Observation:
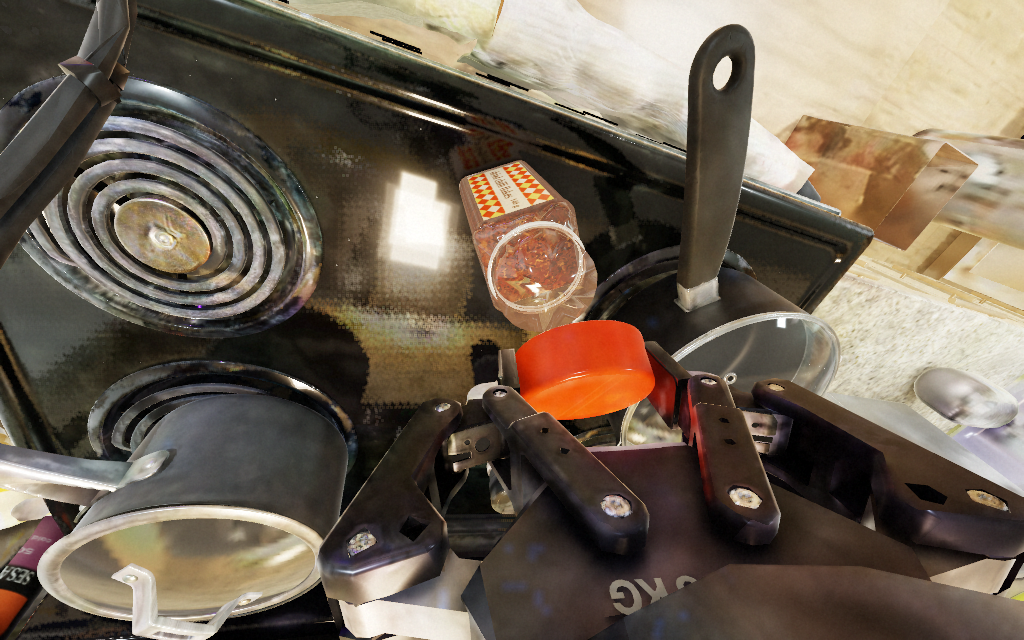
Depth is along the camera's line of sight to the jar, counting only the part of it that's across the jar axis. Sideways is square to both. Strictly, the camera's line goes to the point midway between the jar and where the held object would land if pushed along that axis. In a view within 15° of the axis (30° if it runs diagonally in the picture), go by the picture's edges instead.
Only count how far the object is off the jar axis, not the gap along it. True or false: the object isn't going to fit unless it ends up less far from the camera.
True
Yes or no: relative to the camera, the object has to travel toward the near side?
Yes
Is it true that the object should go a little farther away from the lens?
No
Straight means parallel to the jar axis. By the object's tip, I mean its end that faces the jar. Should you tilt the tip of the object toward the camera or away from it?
away
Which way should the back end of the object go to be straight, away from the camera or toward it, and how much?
Toward the camera, 19.6 degrees.
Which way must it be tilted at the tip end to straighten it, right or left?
left
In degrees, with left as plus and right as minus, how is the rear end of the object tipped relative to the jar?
+14.2°
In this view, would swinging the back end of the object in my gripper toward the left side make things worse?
Yes
